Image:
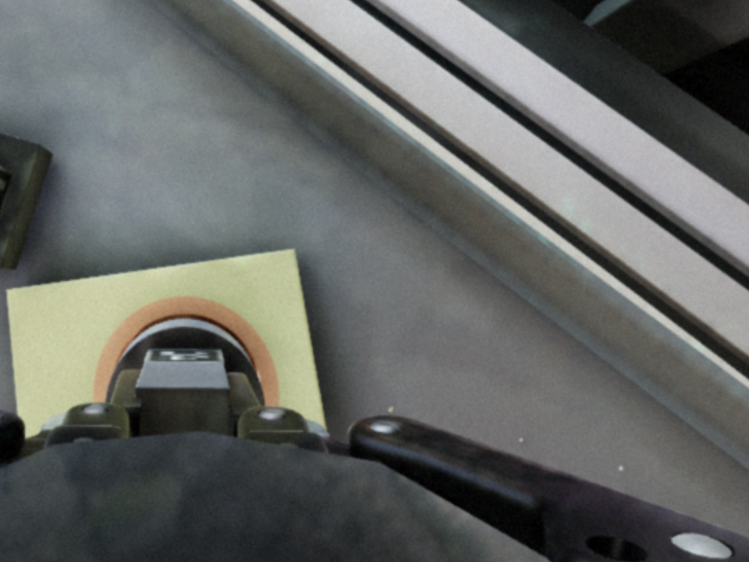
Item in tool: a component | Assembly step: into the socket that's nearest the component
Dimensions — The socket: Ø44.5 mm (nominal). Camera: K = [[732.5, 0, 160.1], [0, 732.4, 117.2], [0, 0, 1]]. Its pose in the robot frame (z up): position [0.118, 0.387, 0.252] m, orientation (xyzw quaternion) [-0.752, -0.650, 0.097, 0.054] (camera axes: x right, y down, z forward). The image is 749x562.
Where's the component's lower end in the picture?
[185, 394]
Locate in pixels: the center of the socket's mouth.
[185, 392]
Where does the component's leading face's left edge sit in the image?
[112, 393]
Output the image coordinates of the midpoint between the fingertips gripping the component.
[183, 410]
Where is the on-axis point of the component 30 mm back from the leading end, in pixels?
[184, 420]
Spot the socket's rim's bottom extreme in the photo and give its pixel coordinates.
[186, 474]
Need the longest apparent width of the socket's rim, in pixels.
160 px
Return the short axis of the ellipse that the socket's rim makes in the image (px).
150 px
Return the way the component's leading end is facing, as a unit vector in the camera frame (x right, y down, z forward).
[0.04, 0.16, 0.99]
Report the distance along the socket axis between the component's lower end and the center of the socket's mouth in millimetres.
Hard to tell from nearly end-on: probably 2 to 26 mm. A look from the side would help.
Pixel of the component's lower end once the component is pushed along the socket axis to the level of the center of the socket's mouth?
[186, 390]
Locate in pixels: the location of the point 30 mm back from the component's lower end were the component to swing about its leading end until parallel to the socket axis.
[180, 413]
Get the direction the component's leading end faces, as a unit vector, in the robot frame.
[-0.06, -0.03, -1.00]
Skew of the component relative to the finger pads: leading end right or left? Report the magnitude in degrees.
right, 1 deg
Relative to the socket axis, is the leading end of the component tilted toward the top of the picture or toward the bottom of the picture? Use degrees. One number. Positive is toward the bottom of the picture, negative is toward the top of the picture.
-3
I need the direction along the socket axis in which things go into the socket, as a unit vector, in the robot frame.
[0.00, 0.00, -1.00]
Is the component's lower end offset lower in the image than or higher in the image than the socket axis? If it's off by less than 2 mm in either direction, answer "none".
none
